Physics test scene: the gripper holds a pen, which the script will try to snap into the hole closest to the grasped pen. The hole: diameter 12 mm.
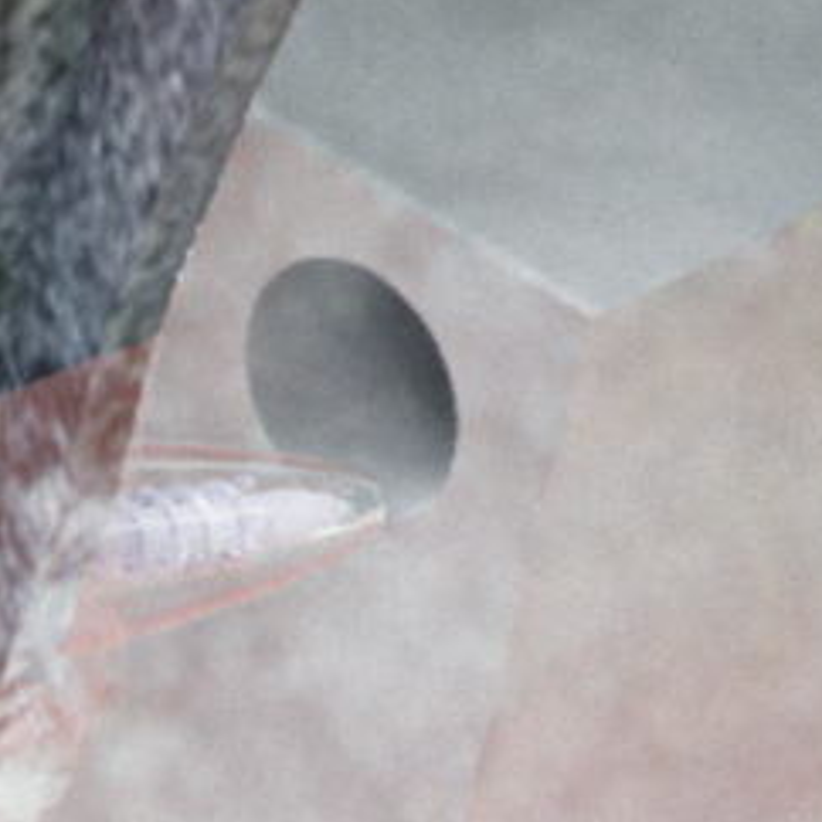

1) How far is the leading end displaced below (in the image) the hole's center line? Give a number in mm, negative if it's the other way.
4.7

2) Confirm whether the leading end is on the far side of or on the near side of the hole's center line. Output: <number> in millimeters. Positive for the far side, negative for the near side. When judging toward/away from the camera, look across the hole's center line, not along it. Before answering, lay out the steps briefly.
Leading end at (369, 505), hole at (349, 390)
Gap along the axis ≈ 6.9 mm
Pushed straight in, it lands at (479, 450)
Its miss has a component of 90.2 px to the near side
Scale that way ≈ 16.49 px/mm
Offset = 90.2 / 16.49 = 5.5 mm
Answer: -5.5

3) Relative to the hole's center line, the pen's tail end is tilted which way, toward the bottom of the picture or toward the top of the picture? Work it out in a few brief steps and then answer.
Leading end at (369, 505)
10 mm back along its center line: (161, 532)
If it were straight, that would be at (202, 590)
The difference has a component of 69.3 px toward the top of the picture
At about 24.91 px/mm, that's 69.3 / 24.91 = 2.8 mm
Its tail end leans asin(2.8 / 10) = 16° that way, so its leading end points toward the bottom of the picture
Answer: Up

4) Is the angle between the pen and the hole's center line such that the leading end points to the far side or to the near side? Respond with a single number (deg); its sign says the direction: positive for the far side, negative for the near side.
-8
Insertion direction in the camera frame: [0.76, -0.37, 0.54]
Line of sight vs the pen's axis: 56°
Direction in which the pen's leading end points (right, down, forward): [0.91, -0.13, 0.40]
